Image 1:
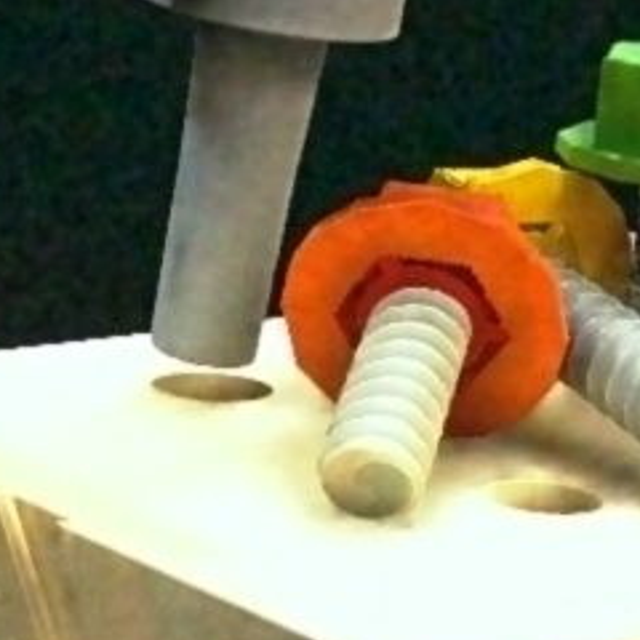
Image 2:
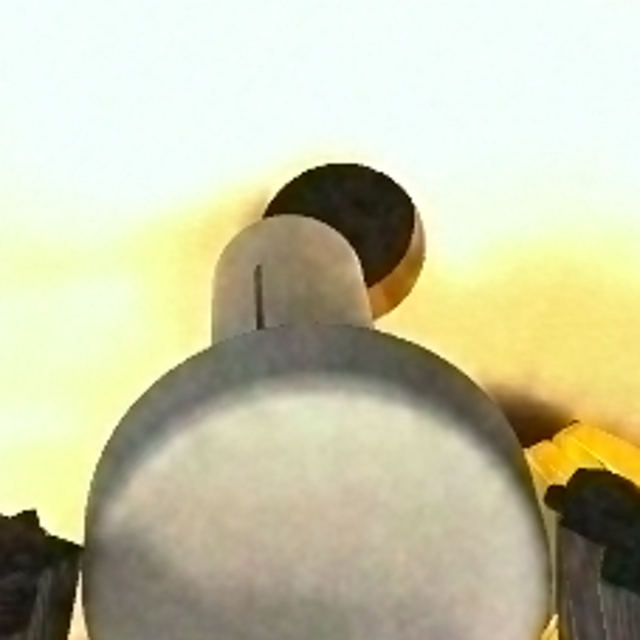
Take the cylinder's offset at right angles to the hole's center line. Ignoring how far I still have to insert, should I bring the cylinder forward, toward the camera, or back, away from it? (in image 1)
I should bring it back.

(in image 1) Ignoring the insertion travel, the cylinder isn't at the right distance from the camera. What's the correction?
Move it farther from the camera.

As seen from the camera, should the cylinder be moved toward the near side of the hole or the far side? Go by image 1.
far

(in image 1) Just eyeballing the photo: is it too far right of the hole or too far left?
It's too far left.

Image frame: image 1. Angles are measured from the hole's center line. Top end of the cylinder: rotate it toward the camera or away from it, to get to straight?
Away

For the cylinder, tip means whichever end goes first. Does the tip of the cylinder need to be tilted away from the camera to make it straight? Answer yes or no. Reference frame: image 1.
no

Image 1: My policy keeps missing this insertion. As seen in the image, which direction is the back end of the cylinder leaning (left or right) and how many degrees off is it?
Right, 7 degrees

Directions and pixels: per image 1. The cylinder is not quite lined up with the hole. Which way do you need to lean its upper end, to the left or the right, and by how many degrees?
To the left, 7°

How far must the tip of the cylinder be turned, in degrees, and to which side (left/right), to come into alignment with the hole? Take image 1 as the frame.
7 degrees, right
